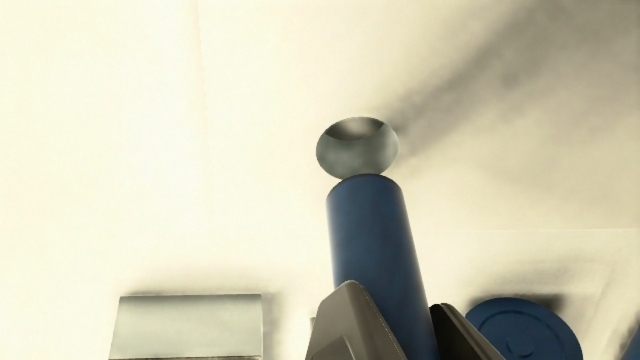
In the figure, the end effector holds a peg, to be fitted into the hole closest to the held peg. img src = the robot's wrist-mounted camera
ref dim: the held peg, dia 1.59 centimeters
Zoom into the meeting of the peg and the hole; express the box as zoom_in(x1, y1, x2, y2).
zoom_in(220, 60, 510, 350)
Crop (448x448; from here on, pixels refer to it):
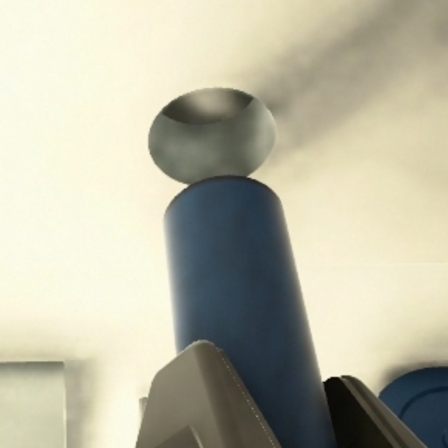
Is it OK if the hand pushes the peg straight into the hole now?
No. Shift the peg 4.1 mm closer to the camera. Then guide it straight in.
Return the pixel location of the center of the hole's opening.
[212, 139]
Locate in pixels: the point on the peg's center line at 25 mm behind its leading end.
[247, 368]
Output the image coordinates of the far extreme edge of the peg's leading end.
[229, 261]
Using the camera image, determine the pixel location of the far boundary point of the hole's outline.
[219, 186]
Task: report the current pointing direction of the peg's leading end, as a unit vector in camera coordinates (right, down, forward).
[-0.06, -0.66, 0.75]
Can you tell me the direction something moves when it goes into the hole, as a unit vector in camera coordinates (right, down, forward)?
[-0.06, -0.66, 0.75]
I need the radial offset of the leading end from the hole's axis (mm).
4.2 mm
